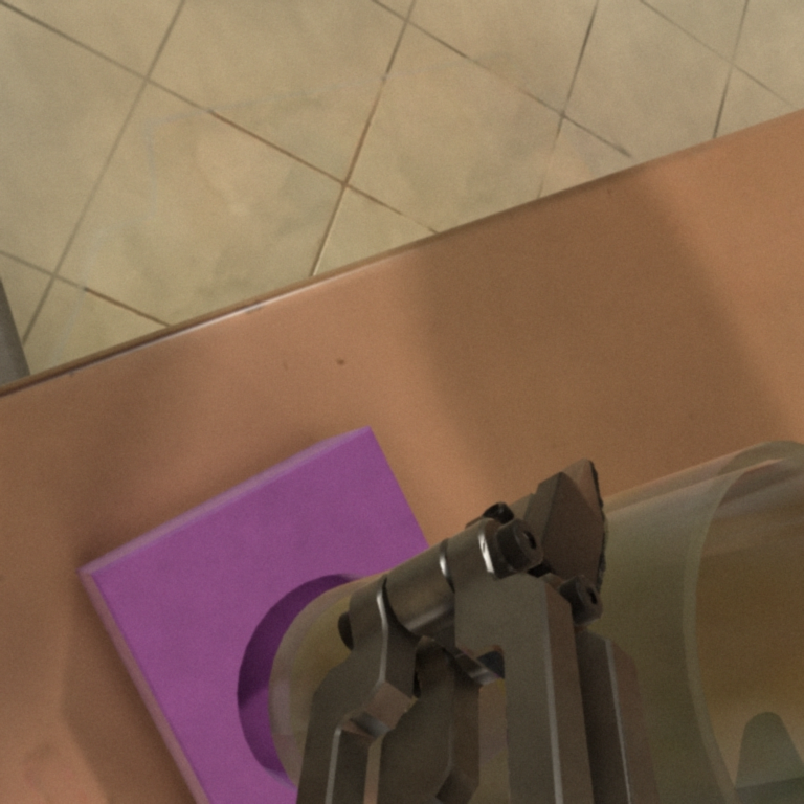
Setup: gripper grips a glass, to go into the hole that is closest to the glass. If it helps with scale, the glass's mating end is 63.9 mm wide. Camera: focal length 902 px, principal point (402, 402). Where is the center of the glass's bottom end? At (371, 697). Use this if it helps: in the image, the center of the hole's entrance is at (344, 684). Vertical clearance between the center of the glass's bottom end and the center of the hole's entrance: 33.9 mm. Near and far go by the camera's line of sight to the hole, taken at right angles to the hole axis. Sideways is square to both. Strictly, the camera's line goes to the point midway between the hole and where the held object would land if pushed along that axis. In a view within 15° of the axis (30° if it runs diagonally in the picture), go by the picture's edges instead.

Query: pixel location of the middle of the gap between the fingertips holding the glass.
(671, 589)
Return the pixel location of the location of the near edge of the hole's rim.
(246, 646)
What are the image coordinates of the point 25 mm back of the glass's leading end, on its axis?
(425, 693)
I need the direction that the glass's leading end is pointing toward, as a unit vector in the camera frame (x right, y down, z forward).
[-0.56, 0.29, 0.78]
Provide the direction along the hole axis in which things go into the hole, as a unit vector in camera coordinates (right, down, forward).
[-0.42, 0.15, 0.90]
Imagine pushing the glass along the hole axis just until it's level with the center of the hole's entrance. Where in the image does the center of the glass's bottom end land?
(328, 681)
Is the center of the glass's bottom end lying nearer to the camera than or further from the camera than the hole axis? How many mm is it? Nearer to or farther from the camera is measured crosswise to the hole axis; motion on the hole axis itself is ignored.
5 mm nearer
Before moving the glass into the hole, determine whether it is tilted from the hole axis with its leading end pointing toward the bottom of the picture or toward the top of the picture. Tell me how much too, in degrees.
12° down
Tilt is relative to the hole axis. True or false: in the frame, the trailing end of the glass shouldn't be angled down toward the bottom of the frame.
False
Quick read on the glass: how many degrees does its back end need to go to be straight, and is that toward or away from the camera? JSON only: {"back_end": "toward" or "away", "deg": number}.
{"back_end": "toward", "deg": 6}
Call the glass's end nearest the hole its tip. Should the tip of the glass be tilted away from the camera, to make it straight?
Yes
